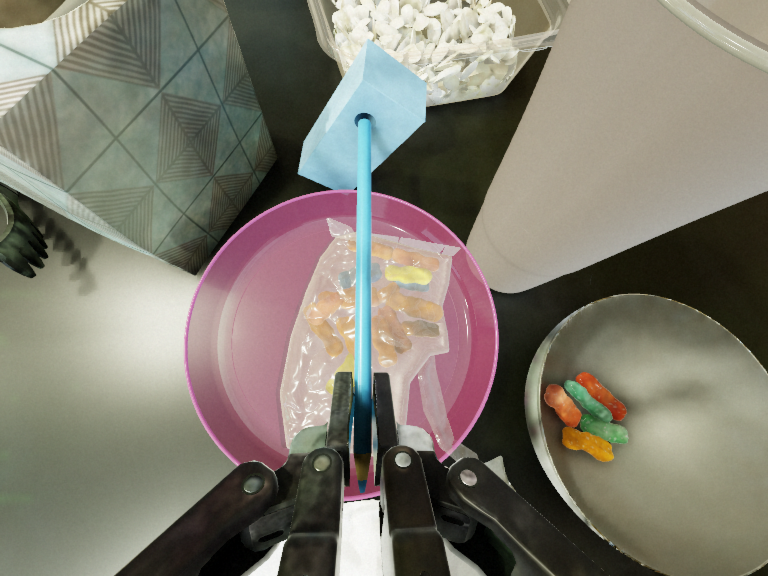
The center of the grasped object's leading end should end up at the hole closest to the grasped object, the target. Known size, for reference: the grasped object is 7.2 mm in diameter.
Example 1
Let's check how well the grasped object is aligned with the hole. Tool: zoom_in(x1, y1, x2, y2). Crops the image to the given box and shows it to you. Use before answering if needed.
zoom_in(290, 90, 390, 190)
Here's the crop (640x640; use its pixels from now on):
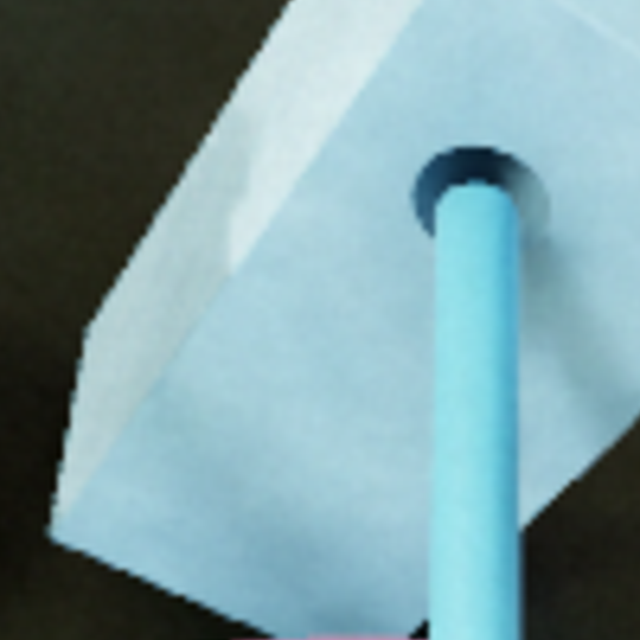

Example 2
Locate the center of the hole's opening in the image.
[481, 204]

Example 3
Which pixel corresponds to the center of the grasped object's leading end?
[477, 211]

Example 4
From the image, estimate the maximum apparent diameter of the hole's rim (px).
142 px

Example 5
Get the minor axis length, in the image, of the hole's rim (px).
111 px

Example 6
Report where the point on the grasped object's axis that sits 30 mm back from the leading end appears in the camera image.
[475, 502]

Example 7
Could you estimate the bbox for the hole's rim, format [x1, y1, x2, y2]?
[411, 146, 551, 259]

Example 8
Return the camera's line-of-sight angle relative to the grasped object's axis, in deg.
44.4°

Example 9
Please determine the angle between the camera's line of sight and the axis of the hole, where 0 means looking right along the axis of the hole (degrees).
44.4°

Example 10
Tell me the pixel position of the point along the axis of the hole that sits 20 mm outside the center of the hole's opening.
[459, 390]

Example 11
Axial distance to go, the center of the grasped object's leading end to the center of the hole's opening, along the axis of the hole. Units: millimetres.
3 mm

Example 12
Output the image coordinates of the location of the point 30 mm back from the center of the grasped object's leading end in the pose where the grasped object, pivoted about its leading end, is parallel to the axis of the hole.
[443, 499]

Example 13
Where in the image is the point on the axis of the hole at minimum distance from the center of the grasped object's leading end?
[478, 231]

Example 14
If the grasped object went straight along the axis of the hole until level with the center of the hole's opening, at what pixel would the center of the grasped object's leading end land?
[480, 184]

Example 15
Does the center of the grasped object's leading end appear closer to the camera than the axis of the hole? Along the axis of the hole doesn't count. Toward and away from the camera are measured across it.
Yes

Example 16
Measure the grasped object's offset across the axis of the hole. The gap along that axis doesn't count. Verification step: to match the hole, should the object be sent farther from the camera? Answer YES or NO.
YES

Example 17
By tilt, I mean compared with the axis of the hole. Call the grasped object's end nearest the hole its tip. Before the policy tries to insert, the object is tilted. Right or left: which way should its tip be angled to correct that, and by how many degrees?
Right, 5.1 degrees

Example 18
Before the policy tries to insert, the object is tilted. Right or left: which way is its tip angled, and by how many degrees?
Left, 5.1 degrees

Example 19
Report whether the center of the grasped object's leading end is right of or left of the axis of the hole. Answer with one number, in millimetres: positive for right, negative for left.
0
